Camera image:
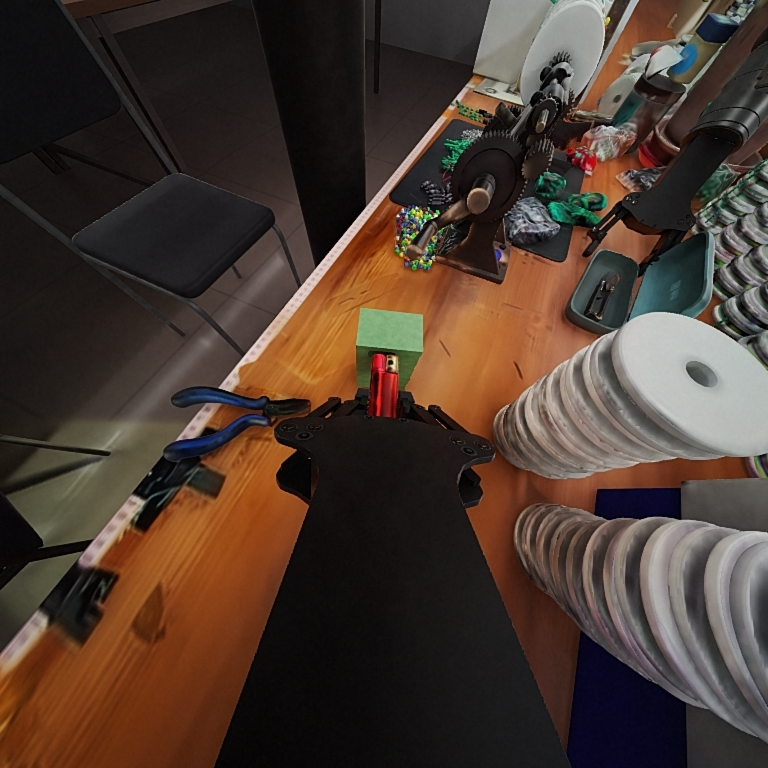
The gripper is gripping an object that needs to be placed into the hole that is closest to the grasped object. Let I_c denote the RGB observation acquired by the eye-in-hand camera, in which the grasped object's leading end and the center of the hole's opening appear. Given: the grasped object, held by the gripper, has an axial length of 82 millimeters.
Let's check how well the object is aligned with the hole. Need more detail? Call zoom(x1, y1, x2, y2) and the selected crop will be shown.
zoom(340, 340, 450, 450)
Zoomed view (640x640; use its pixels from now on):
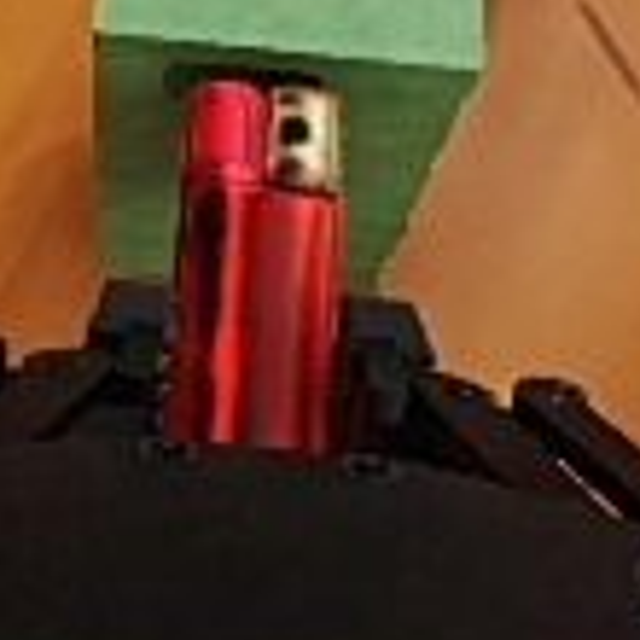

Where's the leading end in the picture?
(266, 96)

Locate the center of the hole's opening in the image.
(242, 87)

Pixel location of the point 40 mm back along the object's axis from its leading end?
(246, 375)

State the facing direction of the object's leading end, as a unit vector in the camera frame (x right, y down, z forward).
[0.07, -0.91, 0.41]

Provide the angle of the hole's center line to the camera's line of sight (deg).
59 degrees

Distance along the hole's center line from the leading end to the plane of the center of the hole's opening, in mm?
2 mm

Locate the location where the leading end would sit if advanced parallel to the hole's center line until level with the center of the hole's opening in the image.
(267, 82)

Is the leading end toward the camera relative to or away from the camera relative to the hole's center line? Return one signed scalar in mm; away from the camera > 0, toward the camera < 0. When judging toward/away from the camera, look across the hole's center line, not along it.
-2

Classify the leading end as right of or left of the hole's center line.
Right

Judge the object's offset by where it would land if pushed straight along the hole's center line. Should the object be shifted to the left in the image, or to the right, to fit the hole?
It should be shifted to the left.

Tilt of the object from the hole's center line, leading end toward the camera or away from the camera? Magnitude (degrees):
0 degrees
